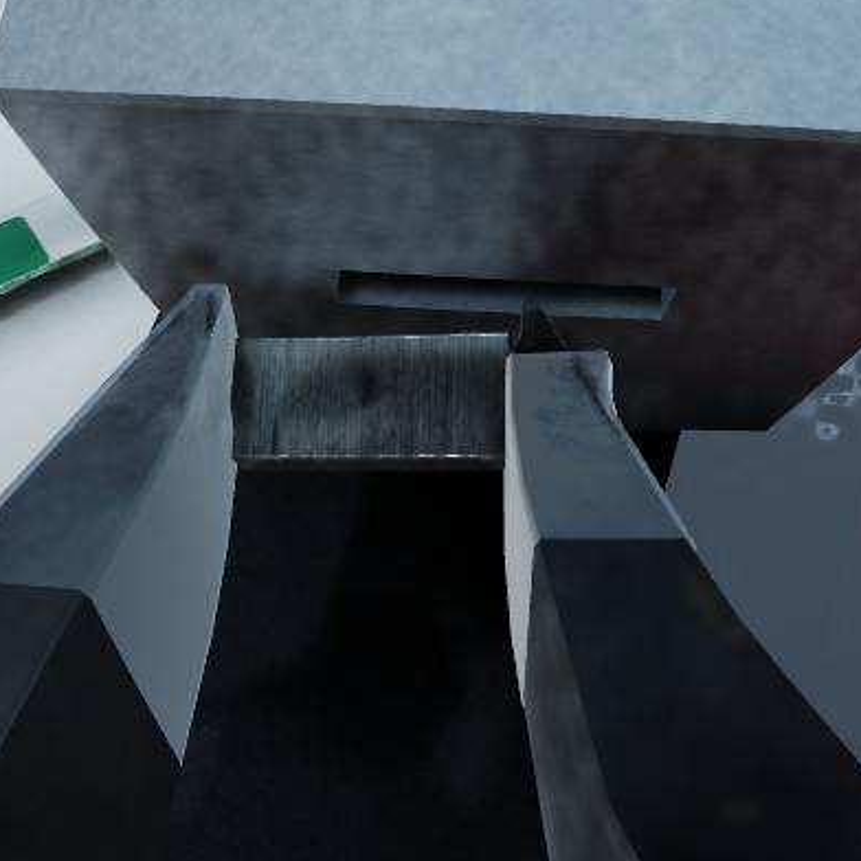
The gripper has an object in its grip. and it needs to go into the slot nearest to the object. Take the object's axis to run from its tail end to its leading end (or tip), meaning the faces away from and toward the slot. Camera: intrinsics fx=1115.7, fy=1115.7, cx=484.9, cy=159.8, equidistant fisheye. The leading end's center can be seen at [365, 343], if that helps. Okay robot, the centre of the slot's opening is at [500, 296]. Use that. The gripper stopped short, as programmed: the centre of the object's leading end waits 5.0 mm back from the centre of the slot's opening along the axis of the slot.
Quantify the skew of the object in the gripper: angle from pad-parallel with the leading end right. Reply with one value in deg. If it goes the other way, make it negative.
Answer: 0
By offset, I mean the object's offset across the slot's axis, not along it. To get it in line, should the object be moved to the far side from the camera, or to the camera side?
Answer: To the camera side, 3 mm.
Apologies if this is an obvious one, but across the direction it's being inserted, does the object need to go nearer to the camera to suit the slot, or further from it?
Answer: nearer
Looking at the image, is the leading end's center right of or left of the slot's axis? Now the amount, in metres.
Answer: 0.013 m left
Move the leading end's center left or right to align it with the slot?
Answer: right
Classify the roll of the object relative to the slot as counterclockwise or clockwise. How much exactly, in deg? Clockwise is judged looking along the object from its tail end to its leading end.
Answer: 10 deg counterclockwise
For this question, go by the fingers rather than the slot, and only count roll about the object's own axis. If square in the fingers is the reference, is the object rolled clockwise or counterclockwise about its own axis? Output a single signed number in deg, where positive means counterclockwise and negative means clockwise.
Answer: 10
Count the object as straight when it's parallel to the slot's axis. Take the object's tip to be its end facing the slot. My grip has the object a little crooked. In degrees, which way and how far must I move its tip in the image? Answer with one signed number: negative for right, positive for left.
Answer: -2°
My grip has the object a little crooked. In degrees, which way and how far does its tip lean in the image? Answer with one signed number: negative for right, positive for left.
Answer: 2°
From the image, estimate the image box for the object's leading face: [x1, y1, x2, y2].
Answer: [218, 329, 516, 354]
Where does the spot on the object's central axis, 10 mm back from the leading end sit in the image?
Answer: [361, 440]
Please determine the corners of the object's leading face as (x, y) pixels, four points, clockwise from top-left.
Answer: [218, 337], [507, 329], [516, 347], [239, 354]
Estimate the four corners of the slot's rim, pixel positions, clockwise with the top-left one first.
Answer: [323, 268], [678, 287], [661, 320], [336, 302]
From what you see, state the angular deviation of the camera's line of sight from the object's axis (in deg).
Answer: 73
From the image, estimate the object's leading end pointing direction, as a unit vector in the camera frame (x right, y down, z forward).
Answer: [0.01, -0.89, 0.45]
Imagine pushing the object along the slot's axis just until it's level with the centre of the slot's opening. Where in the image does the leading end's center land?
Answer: [370, 296]
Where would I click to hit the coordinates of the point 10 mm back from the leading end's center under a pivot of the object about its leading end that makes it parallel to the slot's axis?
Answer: [357, 440]
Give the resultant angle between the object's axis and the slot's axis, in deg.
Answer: 3
